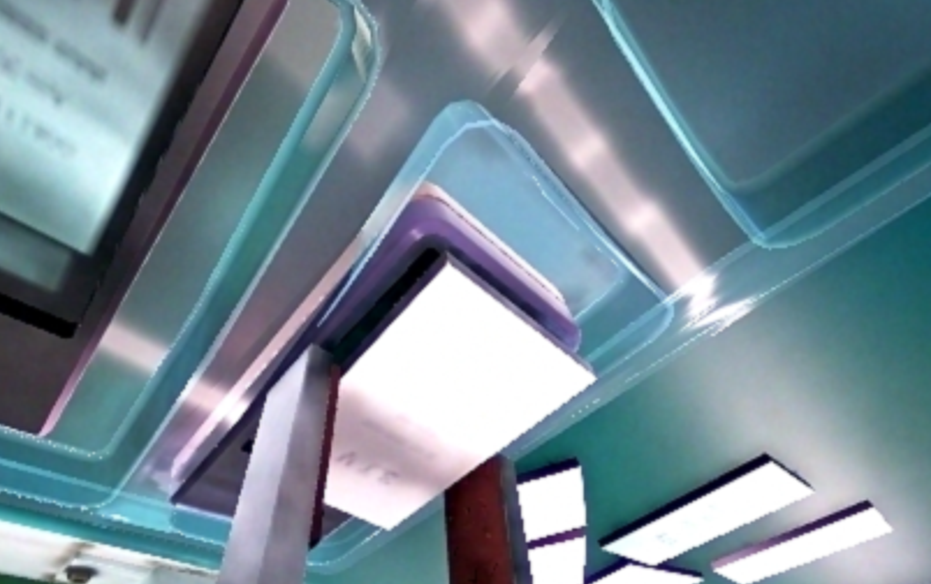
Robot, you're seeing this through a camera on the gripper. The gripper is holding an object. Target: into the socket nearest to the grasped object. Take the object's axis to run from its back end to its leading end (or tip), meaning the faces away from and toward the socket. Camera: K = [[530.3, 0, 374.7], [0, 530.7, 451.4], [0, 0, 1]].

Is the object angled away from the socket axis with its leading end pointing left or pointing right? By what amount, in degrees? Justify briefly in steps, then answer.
Leading end at (409,415)
10 mm back along its center line: (413,448)
If it were straight, that would be at (417,450)
The difference has a component of 3.8 px left
At about 4.7 px/mm, that's 3.8 / 4.7 = 0.8 mm
Its back end leans asin(0.8 / 10) = 5° that way, so its leading end points right
=> right, 5°
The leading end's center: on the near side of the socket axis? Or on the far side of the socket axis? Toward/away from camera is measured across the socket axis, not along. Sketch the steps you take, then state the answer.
Leading end at (409,415), socket at (392,401)
Gap along the axis ≈ 6.8 mm
Pushed straight in, it lands at (405,393)
Its miss has a component of 5.4 px to the near side
Scale that way ≈ 2.86 px/mm
Offset = 5.4 / 2.86 = 1.9 mm
=> near side
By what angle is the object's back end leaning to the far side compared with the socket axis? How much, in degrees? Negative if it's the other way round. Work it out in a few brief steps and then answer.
Leading end at (409,415)
10 mm back along its center line: (413,448)
If it were straight, that would be at (417,450)
The difference has a component of 2.9 px to the near side
At about 2.76 px/mm, that's 2.9 / 2.76 = 1.1 mm
Its back end leans asin(1.1 / 10) = 6° that way, so its leading end points to the far side
=> -6
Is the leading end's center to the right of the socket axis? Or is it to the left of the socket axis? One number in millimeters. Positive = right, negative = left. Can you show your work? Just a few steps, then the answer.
Leading end at (409,415), socket at (392,401)
Gap along the axis ≈ 6.8 mm
Pushed straight in, it lands at (405,393)
Its miss has a component of 13.5 px right
Scale that way ≈ 4.27 px/mm
Offset = 13.5 / 4.27 = 3.2 mm
=> 3.2
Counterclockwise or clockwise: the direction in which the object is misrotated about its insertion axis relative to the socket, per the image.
counterclockwise
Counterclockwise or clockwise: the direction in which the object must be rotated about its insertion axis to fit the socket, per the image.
clockwise
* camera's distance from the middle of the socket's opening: 12.6 cm
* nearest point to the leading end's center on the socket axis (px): (397,423)
